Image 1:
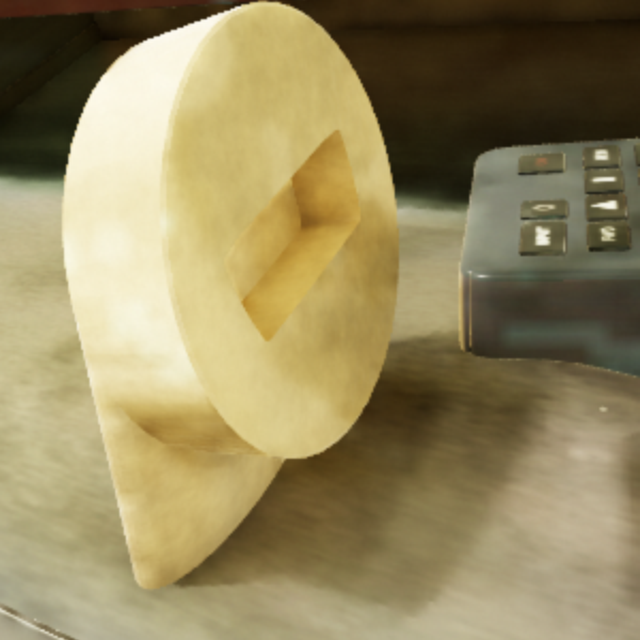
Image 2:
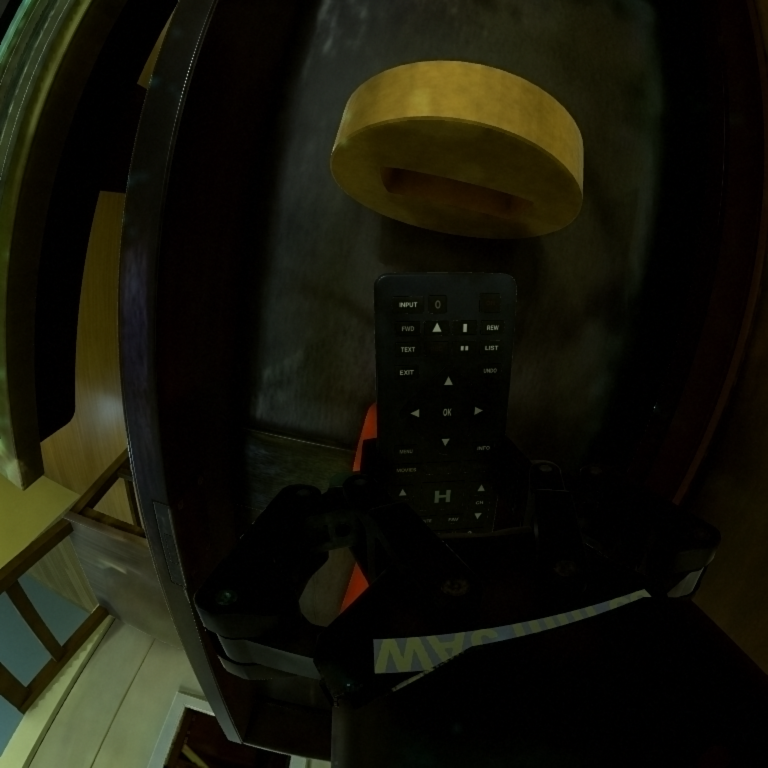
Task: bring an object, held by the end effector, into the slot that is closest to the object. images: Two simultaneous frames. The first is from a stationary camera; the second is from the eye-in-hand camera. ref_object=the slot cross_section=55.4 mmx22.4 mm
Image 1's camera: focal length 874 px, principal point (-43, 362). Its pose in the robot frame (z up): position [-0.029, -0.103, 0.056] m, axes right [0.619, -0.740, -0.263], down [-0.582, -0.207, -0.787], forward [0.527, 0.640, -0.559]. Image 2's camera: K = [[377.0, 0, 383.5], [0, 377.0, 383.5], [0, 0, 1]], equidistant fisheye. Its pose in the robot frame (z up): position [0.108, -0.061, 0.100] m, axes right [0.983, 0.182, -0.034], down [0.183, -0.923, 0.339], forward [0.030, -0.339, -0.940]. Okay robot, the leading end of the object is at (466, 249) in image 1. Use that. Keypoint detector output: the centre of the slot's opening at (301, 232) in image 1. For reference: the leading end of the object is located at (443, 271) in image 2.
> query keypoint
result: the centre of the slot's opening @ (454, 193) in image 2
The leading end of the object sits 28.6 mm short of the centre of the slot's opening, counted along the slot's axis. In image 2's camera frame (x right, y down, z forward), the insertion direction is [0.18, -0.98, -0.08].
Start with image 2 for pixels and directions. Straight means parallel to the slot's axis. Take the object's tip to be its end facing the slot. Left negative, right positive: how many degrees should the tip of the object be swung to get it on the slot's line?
10°
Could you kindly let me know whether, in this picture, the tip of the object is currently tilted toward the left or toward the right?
The tip is tilted toward the left.
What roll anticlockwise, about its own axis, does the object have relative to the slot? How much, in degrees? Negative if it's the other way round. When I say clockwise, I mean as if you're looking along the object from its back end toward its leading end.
-2
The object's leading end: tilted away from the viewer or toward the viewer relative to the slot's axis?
toward
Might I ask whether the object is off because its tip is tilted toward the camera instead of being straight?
Yes
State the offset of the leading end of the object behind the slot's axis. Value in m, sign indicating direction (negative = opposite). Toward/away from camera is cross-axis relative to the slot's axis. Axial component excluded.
0.0092
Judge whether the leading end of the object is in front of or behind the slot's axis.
behind
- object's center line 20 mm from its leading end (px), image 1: (599, 245)
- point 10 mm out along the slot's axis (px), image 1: (349, 226)
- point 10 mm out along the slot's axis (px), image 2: (450, 217)
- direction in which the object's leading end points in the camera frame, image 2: [-0.02, -0.96, -0.28]
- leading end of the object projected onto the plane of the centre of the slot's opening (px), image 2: (455, 203)
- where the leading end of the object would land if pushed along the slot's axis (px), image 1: (318, 264)
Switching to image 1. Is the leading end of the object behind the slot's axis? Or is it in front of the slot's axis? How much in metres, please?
behind, 0.0060 m
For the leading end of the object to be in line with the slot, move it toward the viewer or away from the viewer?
toward
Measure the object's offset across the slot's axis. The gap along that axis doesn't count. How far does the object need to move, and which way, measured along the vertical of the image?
7.0 mm toward the top
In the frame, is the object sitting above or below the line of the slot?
Below
